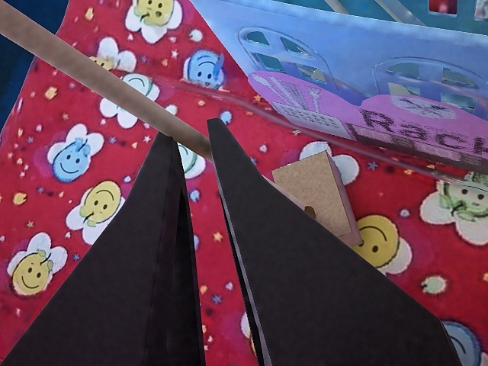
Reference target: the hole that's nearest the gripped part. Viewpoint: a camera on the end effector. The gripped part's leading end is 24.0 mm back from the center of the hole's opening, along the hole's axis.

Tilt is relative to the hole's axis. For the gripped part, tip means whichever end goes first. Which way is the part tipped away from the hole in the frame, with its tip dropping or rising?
rising
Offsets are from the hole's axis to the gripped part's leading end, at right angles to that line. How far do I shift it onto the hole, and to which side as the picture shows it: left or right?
3.3 mm to the left
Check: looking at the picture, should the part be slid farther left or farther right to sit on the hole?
Farther left
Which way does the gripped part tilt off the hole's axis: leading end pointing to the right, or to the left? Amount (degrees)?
left, 1°
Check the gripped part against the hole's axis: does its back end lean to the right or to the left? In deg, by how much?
right, 1°
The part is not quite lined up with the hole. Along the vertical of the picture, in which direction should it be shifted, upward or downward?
Upward
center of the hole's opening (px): (306, 215)
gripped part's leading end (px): (299, 207)
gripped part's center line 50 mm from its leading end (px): (259, 182)
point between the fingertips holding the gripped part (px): (194, 141)
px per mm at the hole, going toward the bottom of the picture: 2.1
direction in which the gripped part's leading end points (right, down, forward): [0.35, 0.21, 0.91]
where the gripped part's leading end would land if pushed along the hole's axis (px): (313, 220)
